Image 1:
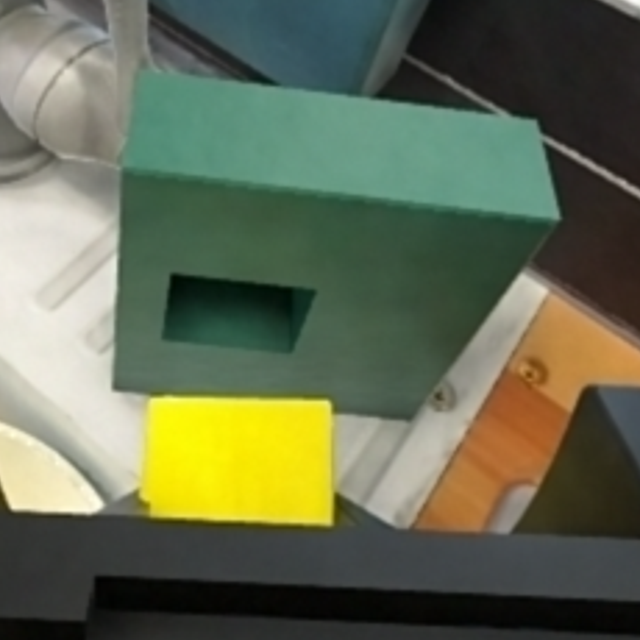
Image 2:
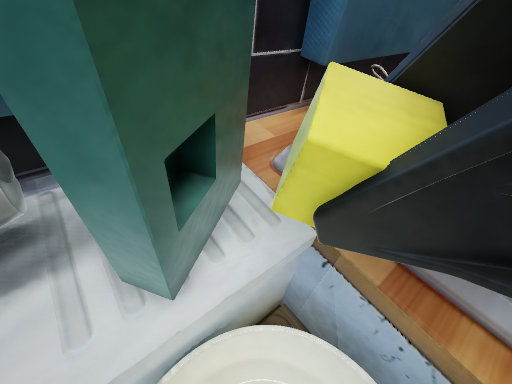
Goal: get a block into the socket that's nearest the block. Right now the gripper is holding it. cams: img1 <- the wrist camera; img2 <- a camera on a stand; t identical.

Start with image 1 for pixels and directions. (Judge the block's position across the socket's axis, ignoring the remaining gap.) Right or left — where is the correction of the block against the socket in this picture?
Left

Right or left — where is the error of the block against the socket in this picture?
Right

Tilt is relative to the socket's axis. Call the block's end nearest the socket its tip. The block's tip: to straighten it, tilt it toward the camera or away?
Away, by 8.5°.

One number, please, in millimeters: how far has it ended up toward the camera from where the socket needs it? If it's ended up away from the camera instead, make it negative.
+20 mm

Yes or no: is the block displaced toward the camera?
Yes
